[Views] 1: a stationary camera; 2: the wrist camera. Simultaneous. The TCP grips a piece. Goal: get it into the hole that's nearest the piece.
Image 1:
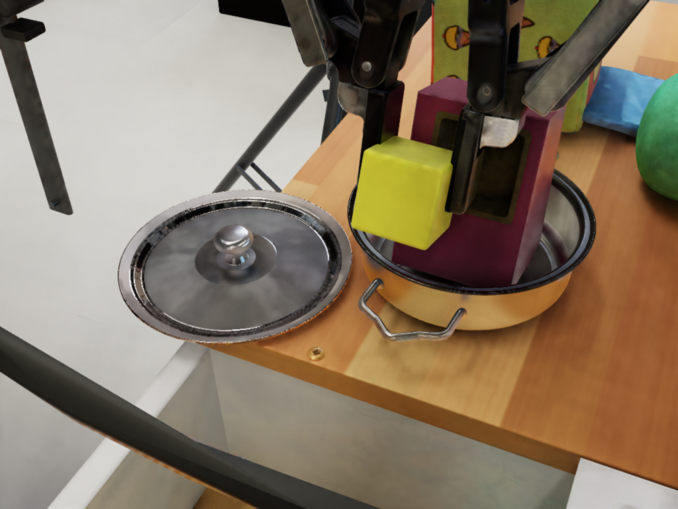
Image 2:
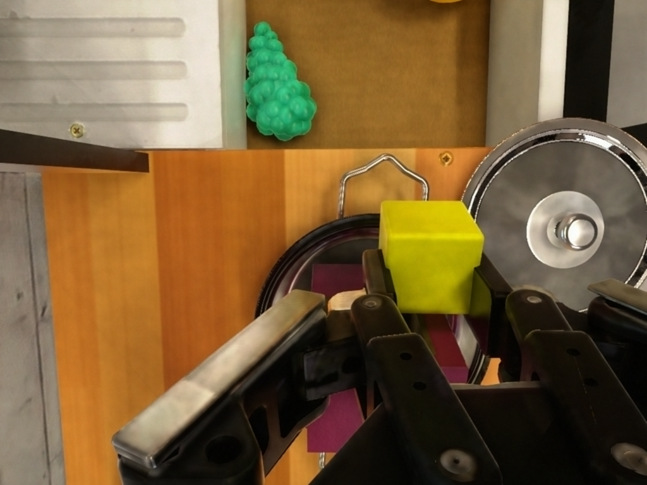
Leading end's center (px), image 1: [421, 181]
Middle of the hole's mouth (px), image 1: [474, 168]
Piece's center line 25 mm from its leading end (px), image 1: [398, 197]
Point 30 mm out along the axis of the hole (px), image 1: [450, 190]
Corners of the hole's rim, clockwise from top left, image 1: [441, 117], [525, 136], [507, 218], [427, 197]
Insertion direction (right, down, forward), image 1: [0.42, -0.35, 0.84]
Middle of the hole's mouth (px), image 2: [374, 323]
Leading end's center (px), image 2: [421, 291]
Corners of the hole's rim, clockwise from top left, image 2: [328, 299], [412, 300], [428, 352], [328, 351]
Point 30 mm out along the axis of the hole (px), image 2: [378, 245]
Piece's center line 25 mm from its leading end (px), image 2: [427, 227]
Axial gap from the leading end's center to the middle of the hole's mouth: 9.1 mm
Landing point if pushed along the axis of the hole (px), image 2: [419, 313]
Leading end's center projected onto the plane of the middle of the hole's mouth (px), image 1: [428, 175]
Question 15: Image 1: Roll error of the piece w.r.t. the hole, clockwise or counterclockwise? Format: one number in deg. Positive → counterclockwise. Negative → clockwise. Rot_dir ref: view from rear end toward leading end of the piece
-2
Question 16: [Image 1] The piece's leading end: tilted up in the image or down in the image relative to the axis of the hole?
Down
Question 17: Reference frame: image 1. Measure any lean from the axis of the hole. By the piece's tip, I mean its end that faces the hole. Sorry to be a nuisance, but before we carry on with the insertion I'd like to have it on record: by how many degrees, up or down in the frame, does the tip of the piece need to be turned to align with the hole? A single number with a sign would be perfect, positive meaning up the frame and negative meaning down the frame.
+3°
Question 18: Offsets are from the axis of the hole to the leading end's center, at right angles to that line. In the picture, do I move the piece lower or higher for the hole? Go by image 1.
Move it higher in the picture.
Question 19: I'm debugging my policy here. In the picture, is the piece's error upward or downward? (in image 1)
Downward
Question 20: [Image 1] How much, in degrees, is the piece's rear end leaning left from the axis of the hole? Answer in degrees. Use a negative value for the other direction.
-1
